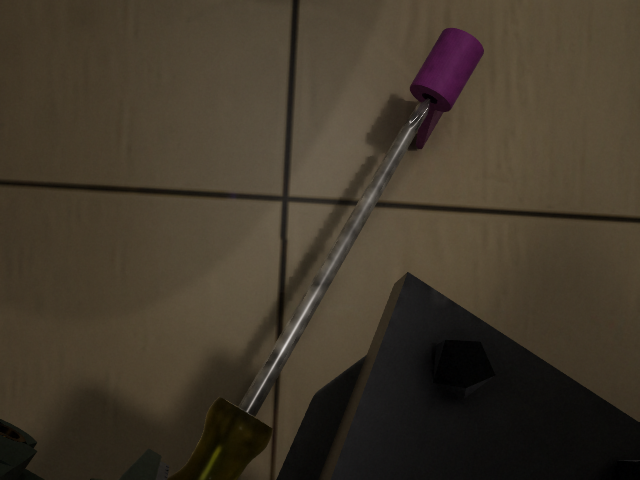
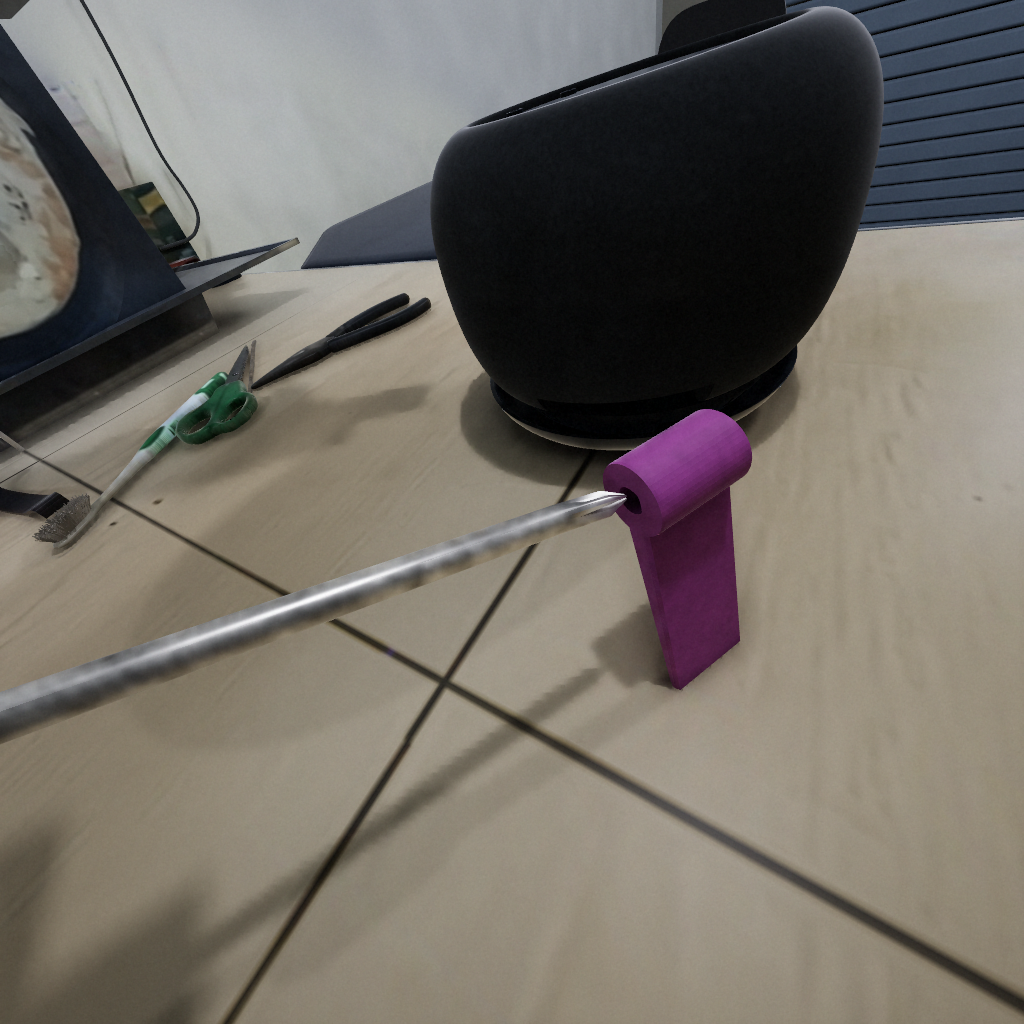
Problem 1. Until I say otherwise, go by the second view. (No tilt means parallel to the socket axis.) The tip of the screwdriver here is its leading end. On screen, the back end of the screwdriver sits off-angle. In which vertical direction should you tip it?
Down
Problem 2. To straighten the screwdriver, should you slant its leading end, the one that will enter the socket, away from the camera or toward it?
toward
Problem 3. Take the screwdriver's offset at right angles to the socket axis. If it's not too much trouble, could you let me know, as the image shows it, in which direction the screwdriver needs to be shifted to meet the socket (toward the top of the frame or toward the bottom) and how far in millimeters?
Toward the bottom of the frame, 1 mm
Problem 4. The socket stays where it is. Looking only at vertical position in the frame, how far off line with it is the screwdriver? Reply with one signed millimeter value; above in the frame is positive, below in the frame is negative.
+1 mm
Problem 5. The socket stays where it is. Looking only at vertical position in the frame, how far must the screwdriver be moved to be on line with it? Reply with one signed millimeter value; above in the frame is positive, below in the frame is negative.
-1 mm
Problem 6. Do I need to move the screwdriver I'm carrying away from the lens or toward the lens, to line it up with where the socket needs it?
I need to move it away from the lens.
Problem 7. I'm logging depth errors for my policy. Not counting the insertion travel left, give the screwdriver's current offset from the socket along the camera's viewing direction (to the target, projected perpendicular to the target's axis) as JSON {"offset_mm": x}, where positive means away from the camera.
{"offset_mm": -1}
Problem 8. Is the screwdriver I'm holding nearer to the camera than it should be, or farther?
It's nearer than it should be.
